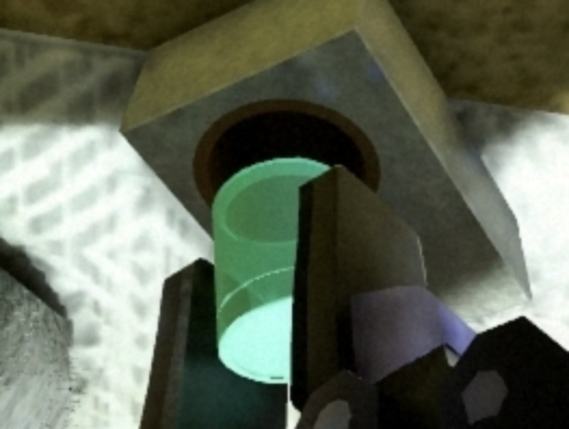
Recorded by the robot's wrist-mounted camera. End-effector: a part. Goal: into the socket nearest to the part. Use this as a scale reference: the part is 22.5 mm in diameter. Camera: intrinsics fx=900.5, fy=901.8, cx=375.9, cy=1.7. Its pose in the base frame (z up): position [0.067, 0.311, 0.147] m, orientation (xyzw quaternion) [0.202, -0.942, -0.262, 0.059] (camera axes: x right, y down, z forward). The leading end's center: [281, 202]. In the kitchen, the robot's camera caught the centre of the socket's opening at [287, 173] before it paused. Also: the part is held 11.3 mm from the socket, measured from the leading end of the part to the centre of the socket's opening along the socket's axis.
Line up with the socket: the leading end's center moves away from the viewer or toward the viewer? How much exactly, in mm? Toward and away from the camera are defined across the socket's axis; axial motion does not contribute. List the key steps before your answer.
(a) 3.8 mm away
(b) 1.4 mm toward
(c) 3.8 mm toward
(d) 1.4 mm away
Leading end at [281, 202], socket at [287, 173]
Gap along the axis ≈ 11.3 mm
Pushed straight in, it lands at [286, 157]
Its miss has a component of 16.2 px toward the viewer
Scale that way ≈ 4.3 px/mm
Offset = 16.2 / 4.3 = 3.8 mm
=> a
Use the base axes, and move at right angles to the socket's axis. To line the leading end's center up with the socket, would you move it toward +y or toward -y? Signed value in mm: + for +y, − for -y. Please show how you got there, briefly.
Move to the right ≈ 0.4 mm, along [-0.96, -0.28, 0.00]
Move away from the viewer ≈ 3.8 mm, along [-0.28, 0.96, 0.00]
y: 0.4 × -0.28 + 3.8 × 0.96 = 3.5 mm
=> 3.5
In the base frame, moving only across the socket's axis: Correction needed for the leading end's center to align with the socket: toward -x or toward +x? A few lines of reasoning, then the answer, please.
Move to the right ≈ 0.4 mm, along [-0.96, -0.28, 0.00]
Move away from the viewer ≈ 3.8 mm, along [-0.28, 0.96, 0.00]
x: 0.4 × -0.96 + 3.8 × -0.28 = -1.4 mm
=> -x
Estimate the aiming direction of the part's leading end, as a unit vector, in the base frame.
[0.21, -0.05, -0.98]
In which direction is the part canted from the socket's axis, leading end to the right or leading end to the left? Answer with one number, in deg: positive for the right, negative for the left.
-11
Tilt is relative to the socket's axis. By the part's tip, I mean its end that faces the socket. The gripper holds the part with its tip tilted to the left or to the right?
The tip is tilted to the left.
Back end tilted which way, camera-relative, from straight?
Away from the camera.
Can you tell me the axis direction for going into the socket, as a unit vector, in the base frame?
[0.00, 0.00, -1.00]
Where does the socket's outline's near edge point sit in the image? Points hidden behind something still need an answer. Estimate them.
[294, 111]
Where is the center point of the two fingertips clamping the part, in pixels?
[291, 251]
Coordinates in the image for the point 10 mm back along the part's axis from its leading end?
[287, 252]
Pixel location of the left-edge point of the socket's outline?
[207, 165]
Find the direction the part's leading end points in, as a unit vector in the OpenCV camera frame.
[-0.17, -0.62, 0.77]
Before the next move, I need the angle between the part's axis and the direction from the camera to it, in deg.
51°
